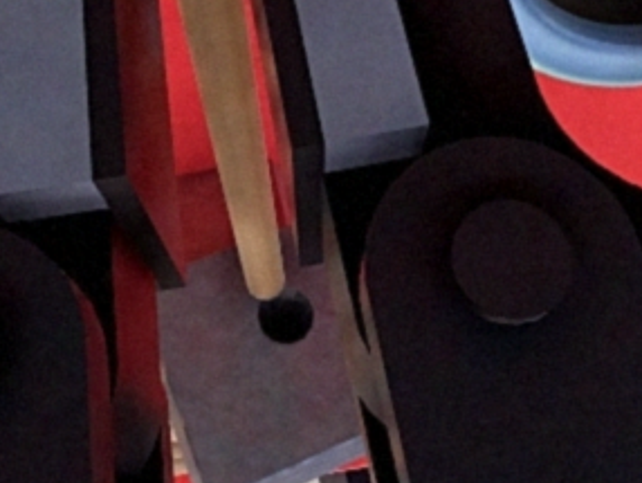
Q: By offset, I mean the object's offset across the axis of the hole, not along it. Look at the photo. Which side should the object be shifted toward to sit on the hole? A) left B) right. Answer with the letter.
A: B

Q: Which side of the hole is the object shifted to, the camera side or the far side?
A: The far side, 4 mm.

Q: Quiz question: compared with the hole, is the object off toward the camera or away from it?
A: Away from it

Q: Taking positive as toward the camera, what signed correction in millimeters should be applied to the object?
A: +4 mm

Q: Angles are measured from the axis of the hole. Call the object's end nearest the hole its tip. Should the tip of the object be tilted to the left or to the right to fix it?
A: The tip should be tilted to the left.
